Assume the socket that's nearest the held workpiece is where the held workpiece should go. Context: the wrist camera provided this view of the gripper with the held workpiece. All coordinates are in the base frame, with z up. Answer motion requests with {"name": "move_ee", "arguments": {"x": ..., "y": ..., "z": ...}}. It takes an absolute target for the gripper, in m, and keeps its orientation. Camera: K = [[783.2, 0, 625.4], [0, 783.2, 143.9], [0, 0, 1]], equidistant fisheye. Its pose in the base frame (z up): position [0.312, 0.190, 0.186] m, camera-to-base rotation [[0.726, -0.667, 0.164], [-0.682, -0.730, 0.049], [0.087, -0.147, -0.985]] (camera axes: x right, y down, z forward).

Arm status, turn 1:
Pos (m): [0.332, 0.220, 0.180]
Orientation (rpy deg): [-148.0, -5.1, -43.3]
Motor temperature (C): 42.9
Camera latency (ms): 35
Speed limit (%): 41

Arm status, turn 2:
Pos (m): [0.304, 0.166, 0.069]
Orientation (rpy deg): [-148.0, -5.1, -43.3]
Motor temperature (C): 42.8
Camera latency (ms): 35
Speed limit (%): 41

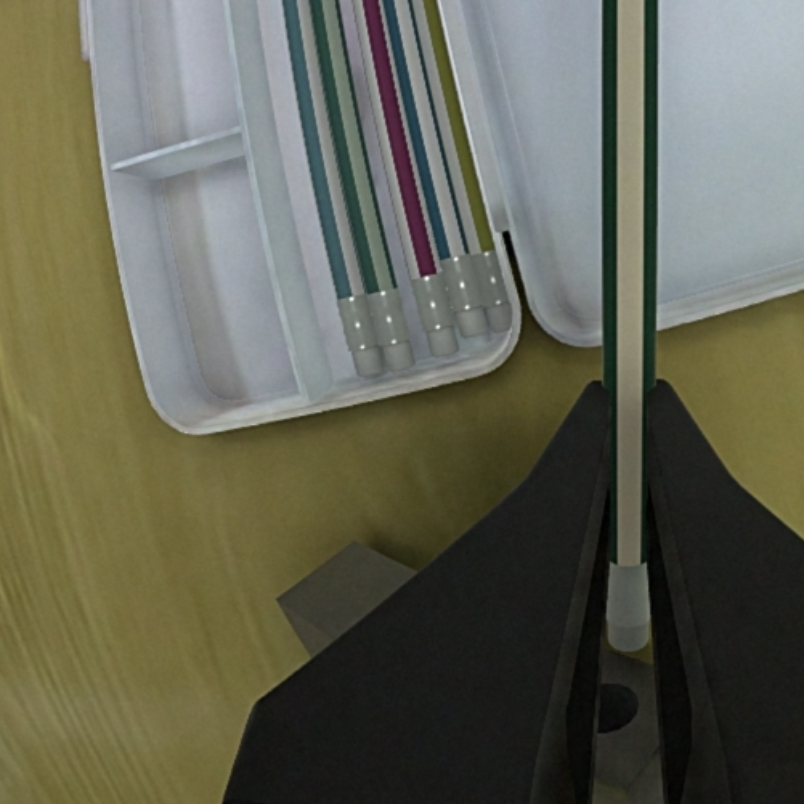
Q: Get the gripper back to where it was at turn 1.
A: {"name": "move_ee", "arguments": {"x": 0.332, "y": 0.220, "z": 0.180}}
